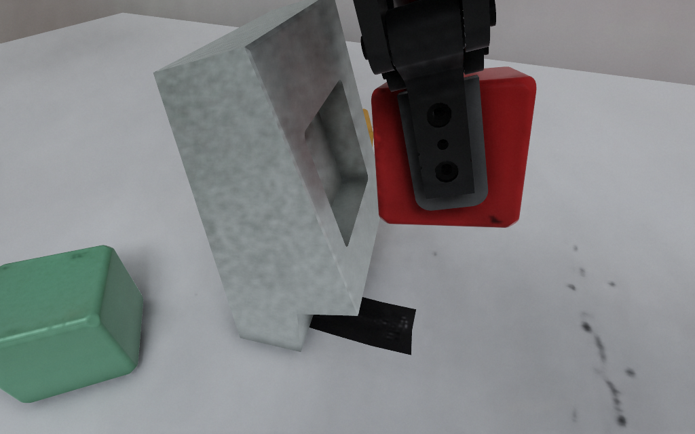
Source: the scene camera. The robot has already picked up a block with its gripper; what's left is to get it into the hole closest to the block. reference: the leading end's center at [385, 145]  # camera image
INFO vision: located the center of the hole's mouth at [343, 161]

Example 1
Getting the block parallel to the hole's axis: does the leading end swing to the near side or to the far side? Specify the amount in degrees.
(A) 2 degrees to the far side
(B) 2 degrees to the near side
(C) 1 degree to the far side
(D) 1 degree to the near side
A
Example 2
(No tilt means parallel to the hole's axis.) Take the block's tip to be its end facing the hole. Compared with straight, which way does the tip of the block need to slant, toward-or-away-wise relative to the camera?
Away from the camera
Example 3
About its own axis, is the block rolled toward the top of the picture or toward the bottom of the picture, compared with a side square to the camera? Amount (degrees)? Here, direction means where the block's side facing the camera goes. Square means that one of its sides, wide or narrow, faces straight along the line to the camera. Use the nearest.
15 degrees down
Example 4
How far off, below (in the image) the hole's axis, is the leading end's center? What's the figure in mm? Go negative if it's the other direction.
-4.0
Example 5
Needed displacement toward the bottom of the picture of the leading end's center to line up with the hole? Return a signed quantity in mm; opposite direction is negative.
4.0
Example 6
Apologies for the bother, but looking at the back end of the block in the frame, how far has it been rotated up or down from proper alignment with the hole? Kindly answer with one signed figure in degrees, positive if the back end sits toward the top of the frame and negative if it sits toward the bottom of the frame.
-6°
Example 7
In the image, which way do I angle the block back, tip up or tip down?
Tip down
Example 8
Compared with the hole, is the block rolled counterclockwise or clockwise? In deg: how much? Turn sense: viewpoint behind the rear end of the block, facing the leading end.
14 degrees clockwise
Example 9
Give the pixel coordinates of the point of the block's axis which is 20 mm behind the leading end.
[437, 143]
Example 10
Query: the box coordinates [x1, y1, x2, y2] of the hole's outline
[303, 77, 368, 249]
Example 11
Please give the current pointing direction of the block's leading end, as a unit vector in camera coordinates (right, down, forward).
[-0.96, -0.03, 0.28]
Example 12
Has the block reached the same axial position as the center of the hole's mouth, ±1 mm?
No
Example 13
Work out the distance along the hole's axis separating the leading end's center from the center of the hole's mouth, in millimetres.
18.5
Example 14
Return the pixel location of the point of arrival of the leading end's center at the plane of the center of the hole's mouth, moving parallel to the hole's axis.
[342, 151]
